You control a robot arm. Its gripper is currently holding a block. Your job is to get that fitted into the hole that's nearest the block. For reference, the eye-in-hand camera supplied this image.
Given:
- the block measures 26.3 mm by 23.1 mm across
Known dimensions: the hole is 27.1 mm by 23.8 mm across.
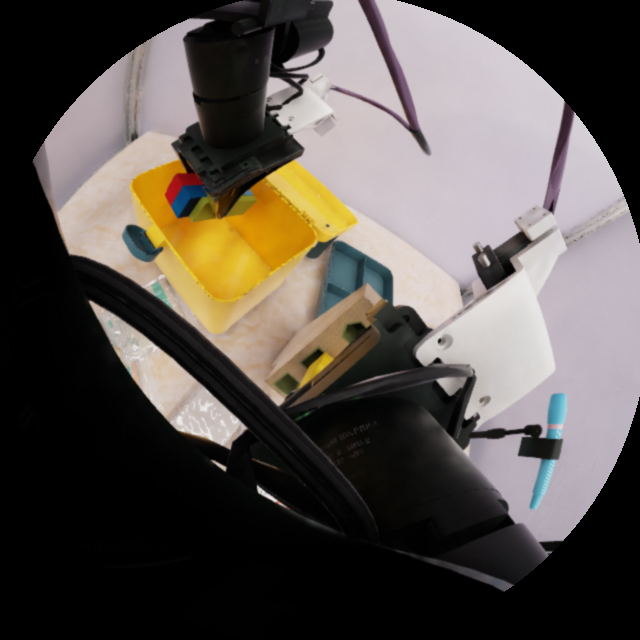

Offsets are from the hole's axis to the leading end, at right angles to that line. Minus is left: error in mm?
7.7 mm
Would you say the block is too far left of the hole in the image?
No
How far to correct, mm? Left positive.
7.7 mm
